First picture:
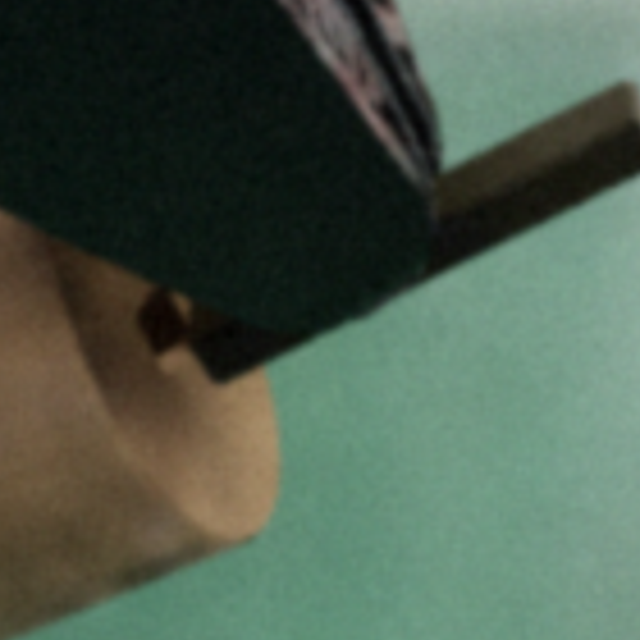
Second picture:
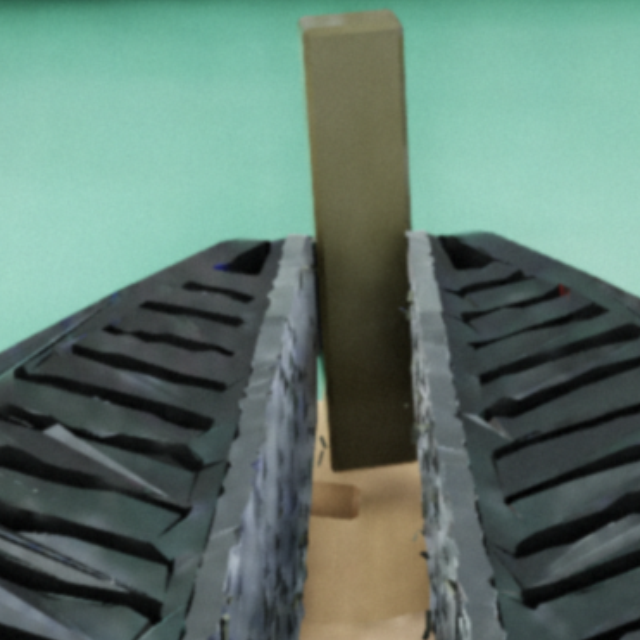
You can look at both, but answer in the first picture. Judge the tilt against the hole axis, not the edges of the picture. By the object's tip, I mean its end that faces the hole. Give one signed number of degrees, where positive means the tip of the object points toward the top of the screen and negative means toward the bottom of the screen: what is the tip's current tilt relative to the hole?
-4
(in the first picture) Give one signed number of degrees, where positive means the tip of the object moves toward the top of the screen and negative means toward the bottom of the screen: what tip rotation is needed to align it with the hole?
4
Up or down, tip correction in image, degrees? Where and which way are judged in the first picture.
Up 4°
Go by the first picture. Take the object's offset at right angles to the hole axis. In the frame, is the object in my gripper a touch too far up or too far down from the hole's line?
down
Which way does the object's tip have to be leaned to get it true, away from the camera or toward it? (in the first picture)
Away
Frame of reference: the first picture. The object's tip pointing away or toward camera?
toward
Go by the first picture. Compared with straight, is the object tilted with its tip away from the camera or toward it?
It's tilted with its tip toward the camera.
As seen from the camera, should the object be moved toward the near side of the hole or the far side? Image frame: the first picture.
far
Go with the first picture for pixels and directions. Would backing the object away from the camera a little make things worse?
No
